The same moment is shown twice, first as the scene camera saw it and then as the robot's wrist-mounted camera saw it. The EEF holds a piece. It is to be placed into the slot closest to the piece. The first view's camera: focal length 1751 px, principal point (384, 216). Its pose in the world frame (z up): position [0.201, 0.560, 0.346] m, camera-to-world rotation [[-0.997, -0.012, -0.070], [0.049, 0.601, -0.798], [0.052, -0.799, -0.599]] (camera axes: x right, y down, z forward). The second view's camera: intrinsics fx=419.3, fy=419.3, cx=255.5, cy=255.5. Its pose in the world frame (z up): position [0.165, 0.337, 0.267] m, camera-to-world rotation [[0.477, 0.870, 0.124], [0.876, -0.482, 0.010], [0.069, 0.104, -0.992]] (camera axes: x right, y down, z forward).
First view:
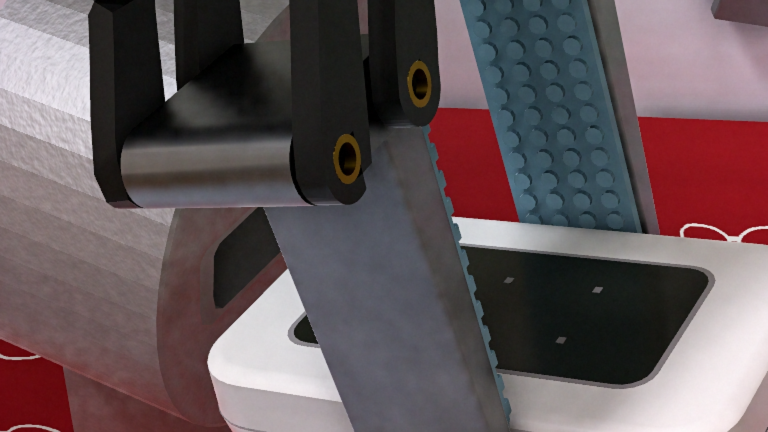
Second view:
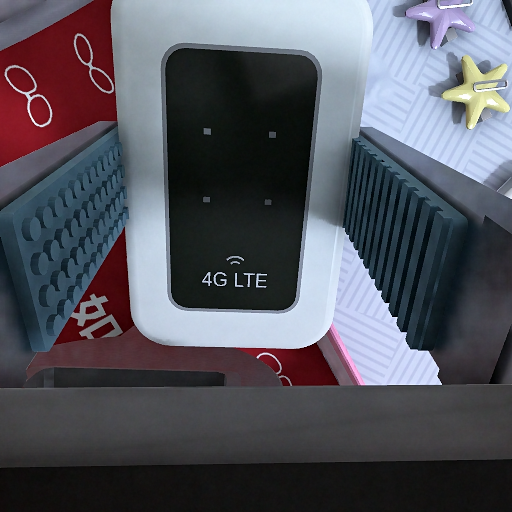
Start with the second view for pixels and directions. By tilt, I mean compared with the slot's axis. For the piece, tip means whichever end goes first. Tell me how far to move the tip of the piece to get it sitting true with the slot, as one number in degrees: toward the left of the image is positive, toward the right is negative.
2°
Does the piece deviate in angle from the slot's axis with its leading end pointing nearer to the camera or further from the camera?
further
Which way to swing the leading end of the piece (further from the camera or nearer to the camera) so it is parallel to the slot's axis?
nearer
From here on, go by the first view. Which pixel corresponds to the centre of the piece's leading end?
(276, 313)
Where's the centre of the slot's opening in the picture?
(295, 205)
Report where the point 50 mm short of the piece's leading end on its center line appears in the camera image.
(530, 346)
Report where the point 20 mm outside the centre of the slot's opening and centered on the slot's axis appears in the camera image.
(385, 239)
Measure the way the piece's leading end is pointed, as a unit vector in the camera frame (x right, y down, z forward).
[-0.86, -0.08, 0.50]
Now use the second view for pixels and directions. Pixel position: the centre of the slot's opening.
(130, 379)
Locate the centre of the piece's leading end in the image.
(232, 337)
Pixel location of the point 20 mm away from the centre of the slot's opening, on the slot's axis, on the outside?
(131, 314)
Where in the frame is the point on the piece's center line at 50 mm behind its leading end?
(238, 170)
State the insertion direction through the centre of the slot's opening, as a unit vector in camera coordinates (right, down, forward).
[-0.05, 0.99, 0.10]
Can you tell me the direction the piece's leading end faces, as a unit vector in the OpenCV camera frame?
[-0.05, 0.93, 0.38]
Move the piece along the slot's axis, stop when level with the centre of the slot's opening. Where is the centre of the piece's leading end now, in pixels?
(230, 382)
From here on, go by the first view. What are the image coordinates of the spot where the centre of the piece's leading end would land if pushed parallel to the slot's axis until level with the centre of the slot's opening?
(210, 286)
